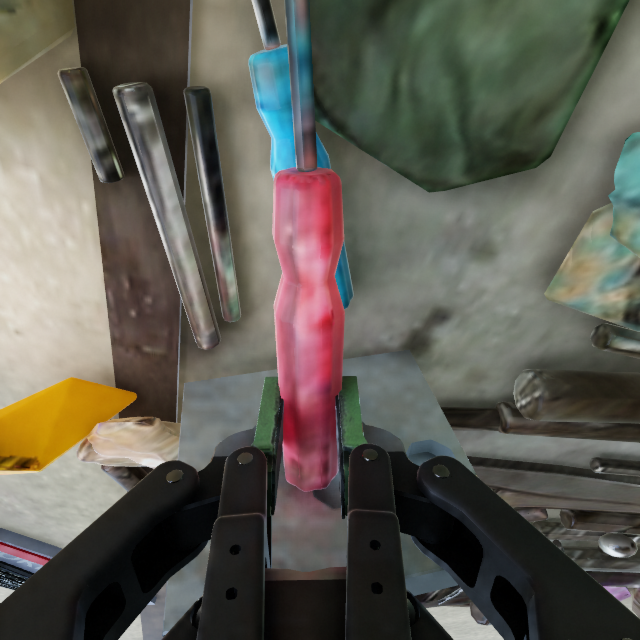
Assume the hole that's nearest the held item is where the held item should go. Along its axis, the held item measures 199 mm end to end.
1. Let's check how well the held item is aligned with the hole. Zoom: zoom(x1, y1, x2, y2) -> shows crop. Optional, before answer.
zoom(170, 330, 440, 600)
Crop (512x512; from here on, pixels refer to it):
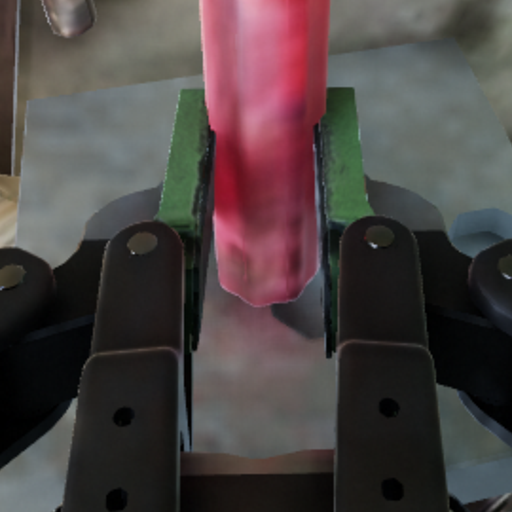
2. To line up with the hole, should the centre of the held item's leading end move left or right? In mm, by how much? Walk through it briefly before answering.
Leading end at (267,267), hole at (318,286)
Gap along the axis ≈ 7.8 mm
Pushed straight in, it lands at (268,285)
Its miss has a component of 50.2 px left
Scale that way ≈ 4.27 px/mm
Offset = 50.2 / 4.27 = 11.8 mm
Answer: 11.8 mm right
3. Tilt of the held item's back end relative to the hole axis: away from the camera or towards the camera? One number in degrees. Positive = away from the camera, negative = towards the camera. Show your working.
Leading end at (267,267)
50 mm back along its center line: (262,96)
If it were straight, that would be at (260,123)
The difference has a component of 29.0 px away from the camera
At about 3.99 px/mm, that's 29.0 / 3.99 = 7.3 mm
Its back end leans asin(7.3 / 50) = 8° that way, so its leading end points towards the camera
Answer: +8
